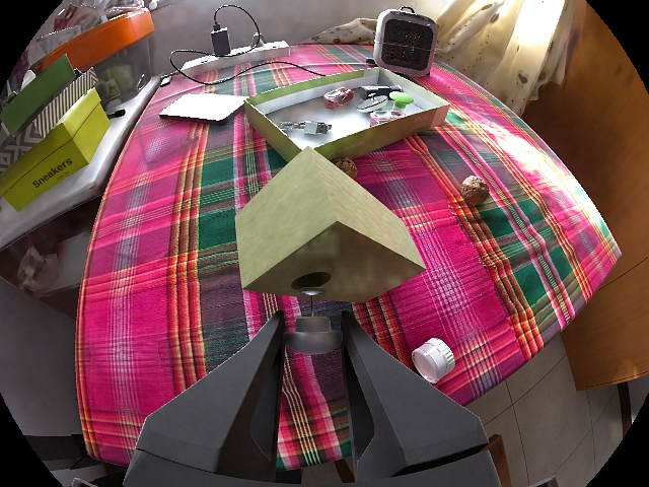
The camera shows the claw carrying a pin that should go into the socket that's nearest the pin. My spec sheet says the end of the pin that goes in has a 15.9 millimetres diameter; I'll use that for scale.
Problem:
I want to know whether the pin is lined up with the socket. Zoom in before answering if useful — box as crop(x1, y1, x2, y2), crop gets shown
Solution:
crop(260, 250, 410, 400)
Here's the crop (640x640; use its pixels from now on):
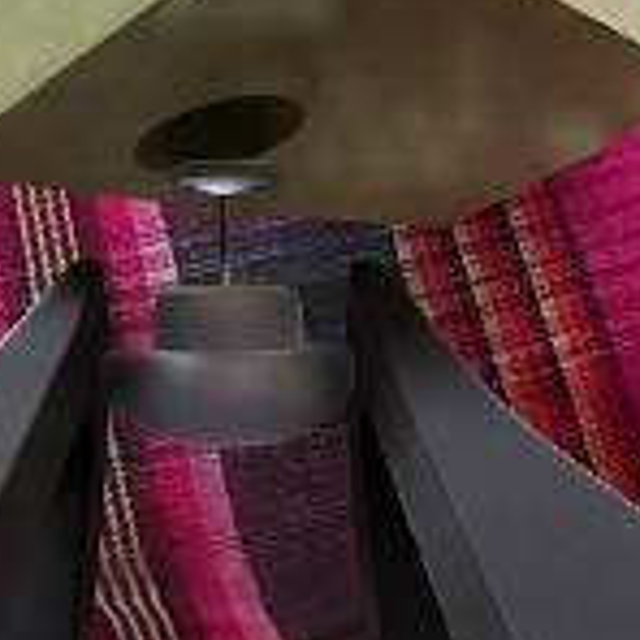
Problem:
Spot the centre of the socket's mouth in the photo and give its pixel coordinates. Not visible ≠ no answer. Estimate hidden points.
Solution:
(220, 136)
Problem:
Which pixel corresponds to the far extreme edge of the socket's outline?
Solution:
(228, 165)
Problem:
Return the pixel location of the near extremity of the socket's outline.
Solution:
(211, 102)
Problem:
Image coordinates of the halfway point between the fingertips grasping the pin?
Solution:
(227, 304)
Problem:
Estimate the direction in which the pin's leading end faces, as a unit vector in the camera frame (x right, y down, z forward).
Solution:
[-0.03, -0.95, 0.31]
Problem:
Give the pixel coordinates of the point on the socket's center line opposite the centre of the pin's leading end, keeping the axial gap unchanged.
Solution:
(227, 163)
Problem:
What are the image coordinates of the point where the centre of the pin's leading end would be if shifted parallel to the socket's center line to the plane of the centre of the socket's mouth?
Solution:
(215, 135)
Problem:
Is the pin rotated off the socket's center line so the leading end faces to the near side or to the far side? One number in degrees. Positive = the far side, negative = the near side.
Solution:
-12
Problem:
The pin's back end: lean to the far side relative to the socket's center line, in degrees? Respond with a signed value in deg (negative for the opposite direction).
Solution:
+12
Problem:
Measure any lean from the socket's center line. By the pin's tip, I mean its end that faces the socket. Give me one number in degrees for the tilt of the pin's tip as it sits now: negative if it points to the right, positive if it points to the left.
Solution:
-14°
